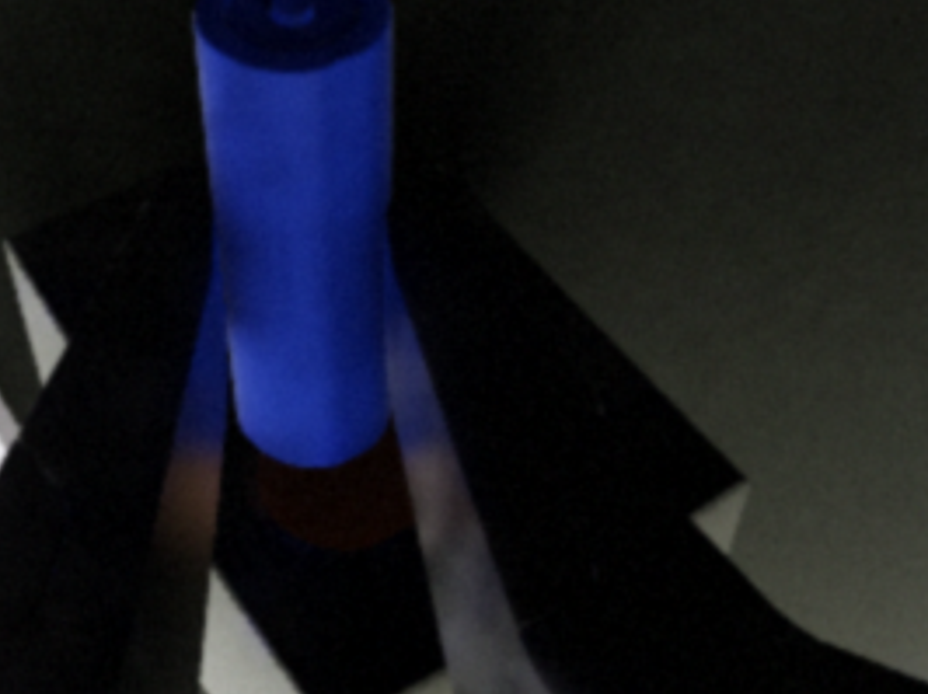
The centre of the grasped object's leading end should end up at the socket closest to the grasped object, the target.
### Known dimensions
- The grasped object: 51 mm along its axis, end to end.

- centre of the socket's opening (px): [346, 474]
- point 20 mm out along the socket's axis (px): [340, 348]
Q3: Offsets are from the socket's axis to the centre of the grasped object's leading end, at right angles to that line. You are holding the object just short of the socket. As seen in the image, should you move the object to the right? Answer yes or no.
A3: Yes
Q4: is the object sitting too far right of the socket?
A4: no
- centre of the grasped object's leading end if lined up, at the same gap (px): [345, 462]
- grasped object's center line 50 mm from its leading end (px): [296, 10]
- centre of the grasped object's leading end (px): [314, 413]
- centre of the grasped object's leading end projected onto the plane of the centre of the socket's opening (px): [314, 425]
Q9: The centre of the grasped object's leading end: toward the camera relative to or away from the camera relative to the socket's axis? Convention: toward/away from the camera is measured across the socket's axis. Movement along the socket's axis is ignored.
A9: away
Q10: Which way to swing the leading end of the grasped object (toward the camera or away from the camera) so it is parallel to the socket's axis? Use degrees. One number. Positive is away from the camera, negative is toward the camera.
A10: +1
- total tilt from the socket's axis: 1°
